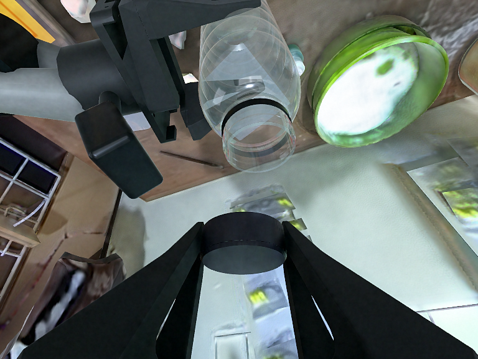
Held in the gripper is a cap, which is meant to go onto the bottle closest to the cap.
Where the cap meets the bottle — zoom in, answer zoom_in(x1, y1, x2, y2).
zoom_in(130, 40, 340, 250)
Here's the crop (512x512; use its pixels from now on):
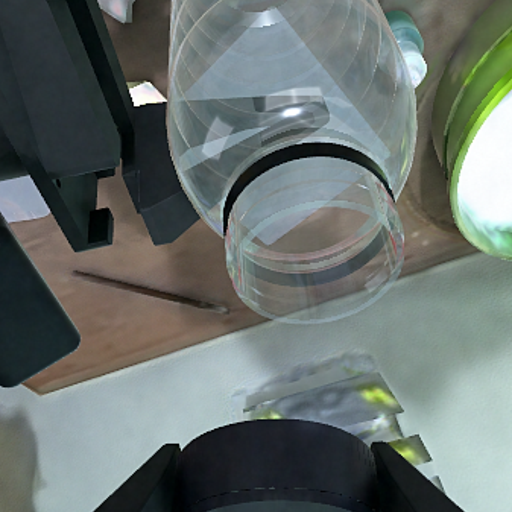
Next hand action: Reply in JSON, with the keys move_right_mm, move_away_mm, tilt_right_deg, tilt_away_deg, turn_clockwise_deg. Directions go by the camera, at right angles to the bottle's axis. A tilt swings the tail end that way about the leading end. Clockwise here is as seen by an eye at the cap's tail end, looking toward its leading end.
{"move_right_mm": 14.0, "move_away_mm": -16.1, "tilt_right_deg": 4, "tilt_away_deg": 2, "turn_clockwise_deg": 0}
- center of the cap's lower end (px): [275, 469]
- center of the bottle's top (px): [317, 270]
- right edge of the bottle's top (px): [405, 257]
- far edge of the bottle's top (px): [321, 323]
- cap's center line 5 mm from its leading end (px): [275, 494]
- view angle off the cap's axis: 64°
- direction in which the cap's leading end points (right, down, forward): [-0.01, -0.78, 0.63]
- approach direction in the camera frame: [-0.08, -0.79, 0.60]
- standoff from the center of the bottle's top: 36.2 mm
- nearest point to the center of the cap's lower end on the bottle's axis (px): [345, 421]
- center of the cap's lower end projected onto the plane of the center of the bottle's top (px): [261, 325]
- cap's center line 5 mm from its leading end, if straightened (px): [277, 494]
